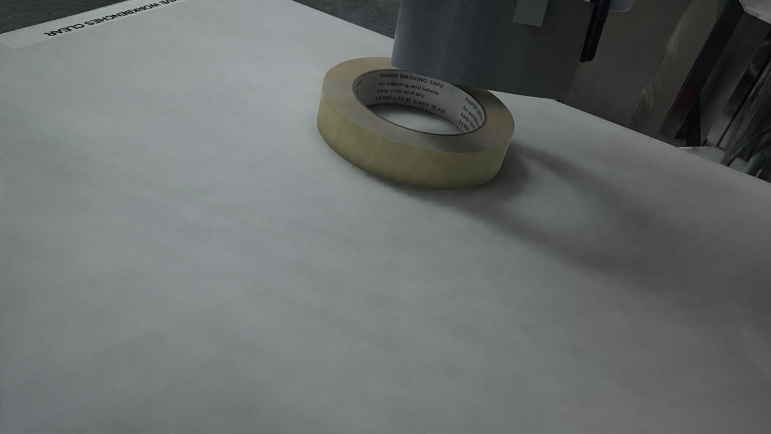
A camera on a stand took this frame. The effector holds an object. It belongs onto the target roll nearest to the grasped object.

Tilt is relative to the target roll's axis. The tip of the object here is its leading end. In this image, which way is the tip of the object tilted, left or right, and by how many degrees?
Right, 5 degrees

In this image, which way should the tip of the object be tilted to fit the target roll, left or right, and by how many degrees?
Left, 5 degrees

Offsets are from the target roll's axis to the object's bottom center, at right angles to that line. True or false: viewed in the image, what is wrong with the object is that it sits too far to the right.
True

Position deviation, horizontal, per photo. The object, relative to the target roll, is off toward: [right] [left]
Right

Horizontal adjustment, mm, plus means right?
-29 mm

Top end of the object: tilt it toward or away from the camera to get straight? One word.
toward

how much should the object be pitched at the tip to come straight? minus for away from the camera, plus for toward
-17°

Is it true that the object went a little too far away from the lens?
No

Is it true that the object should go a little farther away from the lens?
Yes
